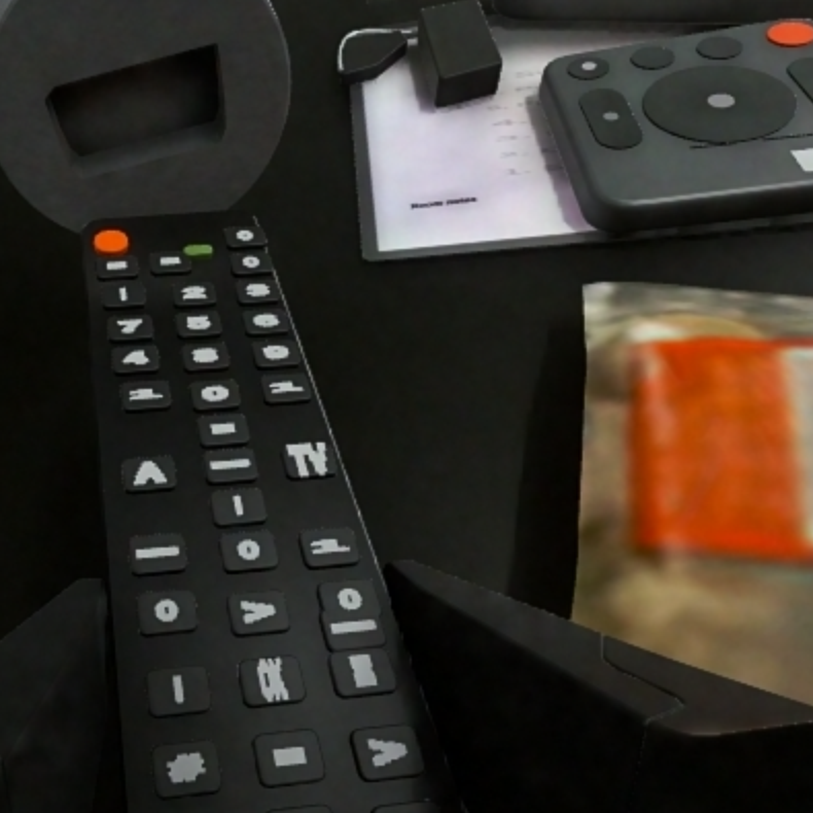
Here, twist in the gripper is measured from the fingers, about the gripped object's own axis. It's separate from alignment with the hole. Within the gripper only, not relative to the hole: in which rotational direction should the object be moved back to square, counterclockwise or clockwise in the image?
Counterclockwise

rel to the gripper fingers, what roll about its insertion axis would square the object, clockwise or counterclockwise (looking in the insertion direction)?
counterclockwise

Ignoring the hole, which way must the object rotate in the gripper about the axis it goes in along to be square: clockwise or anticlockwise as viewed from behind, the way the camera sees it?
anticlockwise

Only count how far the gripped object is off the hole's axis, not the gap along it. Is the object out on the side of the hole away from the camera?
Yes

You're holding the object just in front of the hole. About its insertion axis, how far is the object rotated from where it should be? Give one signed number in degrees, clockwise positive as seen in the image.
+12°
